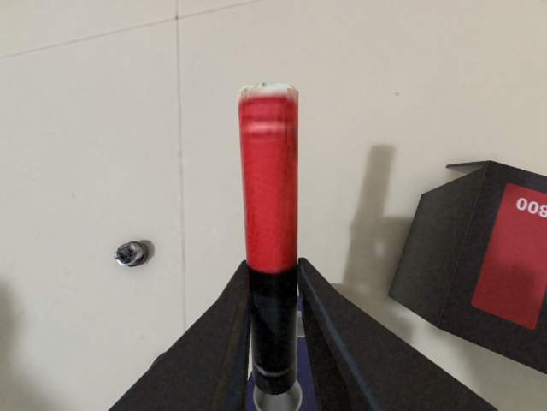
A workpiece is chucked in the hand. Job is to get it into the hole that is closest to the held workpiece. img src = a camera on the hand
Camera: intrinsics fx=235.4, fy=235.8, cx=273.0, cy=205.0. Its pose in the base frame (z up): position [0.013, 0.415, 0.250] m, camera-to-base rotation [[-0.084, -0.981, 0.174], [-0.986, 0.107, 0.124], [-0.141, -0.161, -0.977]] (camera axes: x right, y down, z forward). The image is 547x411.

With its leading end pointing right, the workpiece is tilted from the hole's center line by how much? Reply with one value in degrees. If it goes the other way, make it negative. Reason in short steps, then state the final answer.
Leading end at (274, 374)
50 mm back along its center line: (272, 288)
If it were straight, that would be at (274, 289)
The difference has a component of 2.1 px left
At about 2.2 px/mm, that's 2.1 / 2.2 = 1.0 mm
Its tail end leans asin(1.0 / 50) = 1° that way, so its leading end points right
Answer: 1

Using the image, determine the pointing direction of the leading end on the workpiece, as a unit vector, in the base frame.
[-0.91, 0.11, -0.41]

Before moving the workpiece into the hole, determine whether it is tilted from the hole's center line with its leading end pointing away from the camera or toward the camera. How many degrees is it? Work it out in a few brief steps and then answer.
If it were straight, the workpiece would be seen about 39° from end-on
It's seen about 40° from end-on
Its tail end leans 40 - 39 = 1° away from the camera, so its leading end points toward the camera
Answer: Toward, 1°

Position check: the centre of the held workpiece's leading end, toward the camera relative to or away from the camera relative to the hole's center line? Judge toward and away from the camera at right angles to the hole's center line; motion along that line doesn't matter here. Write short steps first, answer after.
Leading end at (274, 374), hole at (277, 393)
Gap along the axis ≈ 15.1 mm
Pushed straight in, it lands at (274, 397)
Its miss has a component of 3.9 px toward the camera
Scale that way ≈ 1.96 px/mm
Offset = 3.9 / 1.96 = 2.0 mm
Answer: Toward

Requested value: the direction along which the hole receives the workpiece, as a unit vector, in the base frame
[-0.90, 0.13, -0.41]

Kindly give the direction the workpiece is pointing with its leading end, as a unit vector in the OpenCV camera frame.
[0.02, 0.97, 0.26]
